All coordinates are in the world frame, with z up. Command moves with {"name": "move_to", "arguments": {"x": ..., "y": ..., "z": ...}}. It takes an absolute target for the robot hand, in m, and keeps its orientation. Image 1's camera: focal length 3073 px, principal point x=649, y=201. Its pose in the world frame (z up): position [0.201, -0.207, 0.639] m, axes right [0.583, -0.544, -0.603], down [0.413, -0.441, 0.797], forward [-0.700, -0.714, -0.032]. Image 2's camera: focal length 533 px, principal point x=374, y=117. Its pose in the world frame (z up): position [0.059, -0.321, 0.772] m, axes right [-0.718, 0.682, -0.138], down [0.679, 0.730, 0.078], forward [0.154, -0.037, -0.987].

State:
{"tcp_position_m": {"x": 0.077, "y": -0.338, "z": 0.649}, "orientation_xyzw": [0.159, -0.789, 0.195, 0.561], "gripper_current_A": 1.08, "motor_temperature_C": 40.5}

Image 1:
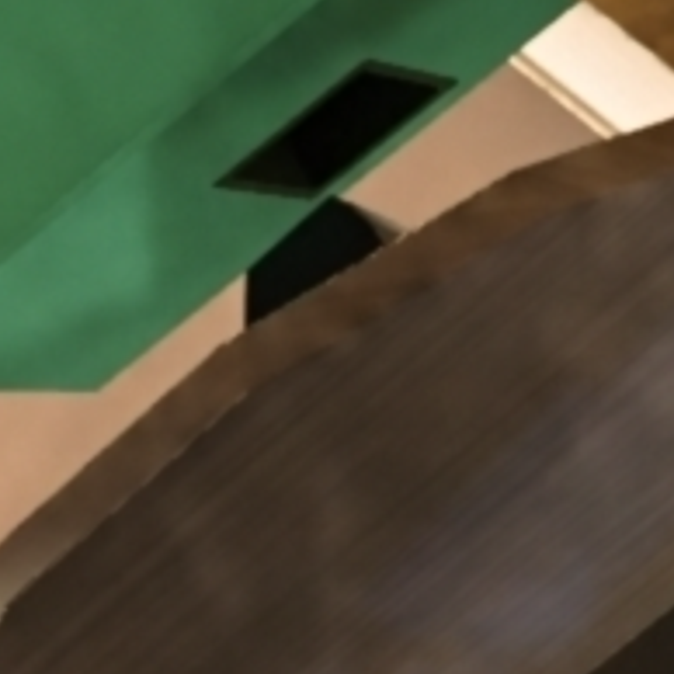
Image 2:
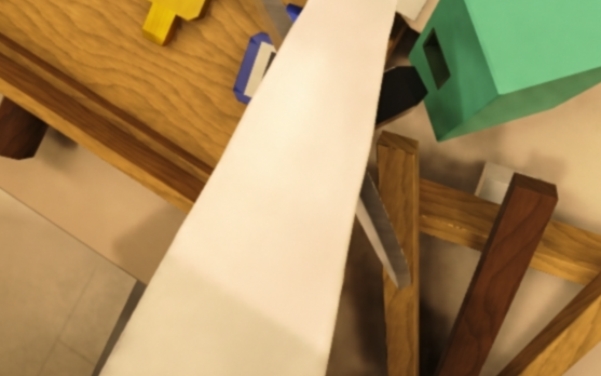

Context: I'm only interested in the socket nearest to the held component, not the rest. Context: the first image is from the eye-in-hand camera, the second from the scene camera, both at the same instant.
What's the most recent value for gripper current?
1.08 A
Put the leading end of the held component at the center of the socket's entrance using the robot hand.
{"name": "move_to", "arguments": {"x": 0.071, "y": -0.339, "z": 0.643}}
